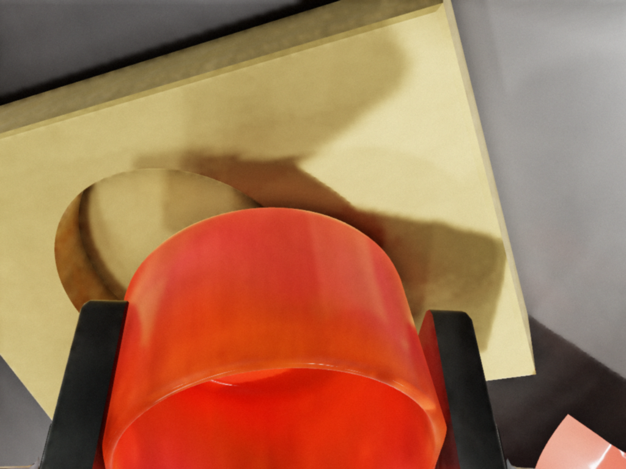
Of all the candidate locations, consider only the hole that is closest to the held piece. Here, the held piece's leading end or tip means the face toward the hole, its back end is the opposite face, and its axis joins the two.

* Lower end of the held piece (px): (265, 304)
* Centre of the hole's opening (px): (182, 283)
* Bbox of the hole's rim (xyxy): [54, 168, 313, 376]
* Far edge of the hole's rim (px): (155, 366)
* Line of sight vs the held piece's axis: 47°
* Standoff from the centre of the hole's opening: 7 mm
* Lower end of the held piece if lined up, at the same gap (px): (172, 304)
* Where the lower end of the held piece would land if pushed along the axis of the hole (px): (271, 282)
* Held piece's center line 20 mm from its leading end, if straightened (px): (240, 384)
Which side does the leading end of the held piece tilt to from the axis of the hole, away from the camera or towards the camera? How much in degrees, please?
1° towards
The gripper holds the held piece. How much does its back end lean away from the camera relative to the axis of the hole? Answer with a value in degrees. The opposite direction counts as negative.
1
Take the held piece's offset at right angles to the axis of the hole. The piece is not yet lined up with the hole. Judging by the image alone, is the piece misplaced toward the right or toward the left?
Toward the right
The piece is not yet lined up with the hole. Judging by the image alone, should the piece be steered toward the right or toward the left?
Toward the left
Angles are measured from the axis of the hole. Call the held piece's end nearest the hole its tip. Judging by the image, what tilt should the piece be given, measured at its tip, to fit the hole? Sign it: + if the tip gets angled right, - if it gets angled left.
16°
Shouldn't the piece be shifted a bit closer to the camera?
No
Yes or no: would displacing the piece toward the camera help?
No
